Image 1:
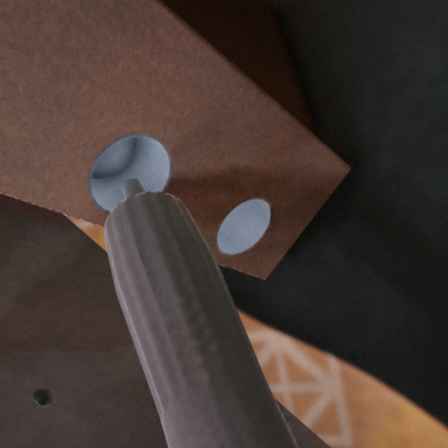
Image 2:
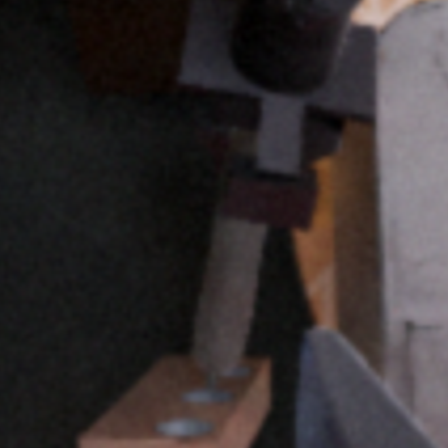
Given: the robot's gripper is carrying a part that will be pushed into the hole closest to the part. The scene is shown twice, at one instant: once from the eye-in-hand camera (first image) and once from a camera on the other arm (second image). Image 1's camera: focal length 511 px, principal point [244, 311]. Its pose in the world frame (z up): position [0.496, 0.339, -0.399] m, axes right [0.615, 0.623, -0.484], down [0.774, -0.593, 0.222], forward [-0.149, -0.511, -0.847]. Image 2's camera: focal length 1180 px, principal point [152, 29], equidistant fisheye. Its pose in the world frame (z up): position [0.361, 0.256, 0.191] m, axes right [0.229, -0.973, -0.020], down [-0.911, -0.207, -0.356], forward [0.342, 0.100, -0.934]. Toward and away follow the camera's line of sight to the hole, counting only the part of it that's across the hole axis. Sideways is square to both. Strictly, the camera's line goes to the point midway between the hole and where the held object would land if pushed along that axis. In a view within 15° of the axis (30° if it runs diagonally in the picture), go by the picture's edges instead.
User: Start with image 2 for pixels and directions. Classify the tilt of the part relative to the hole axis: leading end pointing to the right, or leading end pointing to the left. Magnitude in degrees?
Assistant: 11 degrees left

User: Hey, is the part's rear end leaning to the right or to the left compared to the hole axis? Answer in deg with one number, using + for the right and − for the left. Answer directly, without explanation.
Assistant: 11

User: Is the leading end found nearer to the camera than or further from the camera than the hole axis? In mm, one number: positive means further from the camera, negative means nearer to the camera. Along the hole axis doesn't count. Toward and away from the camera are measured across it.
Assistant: -2

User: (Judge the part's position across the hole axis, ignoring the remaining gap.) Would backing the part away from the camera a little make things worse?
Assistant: No

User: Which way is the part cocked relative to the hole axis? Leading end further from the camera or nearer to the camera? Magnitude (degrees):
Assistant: 10 degrees further

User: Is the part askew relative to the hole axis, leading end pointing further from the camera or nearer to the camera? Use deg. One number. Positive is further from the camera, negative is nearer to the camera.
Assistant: 10

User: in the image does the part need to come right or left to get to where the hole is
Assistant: left

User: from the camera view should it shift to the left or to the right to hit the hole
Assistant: to the left
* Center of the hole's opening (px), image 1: [132, 176]
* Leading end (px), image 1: [132, 186]
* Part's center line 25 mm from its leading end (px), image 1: [150, 233]
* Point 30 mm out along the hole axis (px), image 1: [172, 221]
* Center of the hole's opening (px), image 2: [207, 396]
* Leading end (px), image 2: [210, 389]
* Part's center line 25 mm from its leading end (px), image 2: [217, 352]
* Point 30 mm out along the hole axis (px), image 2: [207, 349]
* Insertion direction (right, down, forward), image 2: [0.02, 1.00, -0.07]
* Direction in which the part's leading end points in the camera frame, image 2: [-0.16, 0.98, 0.11]
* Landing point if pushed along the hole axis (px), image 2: [210, 397]
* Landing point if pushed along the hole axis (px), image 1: [125, 179]

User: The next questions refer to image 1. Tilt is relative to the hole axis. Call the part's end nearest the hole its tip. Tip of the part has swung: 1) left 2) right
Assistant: 2

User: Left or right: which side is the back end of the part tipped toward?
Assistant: Left
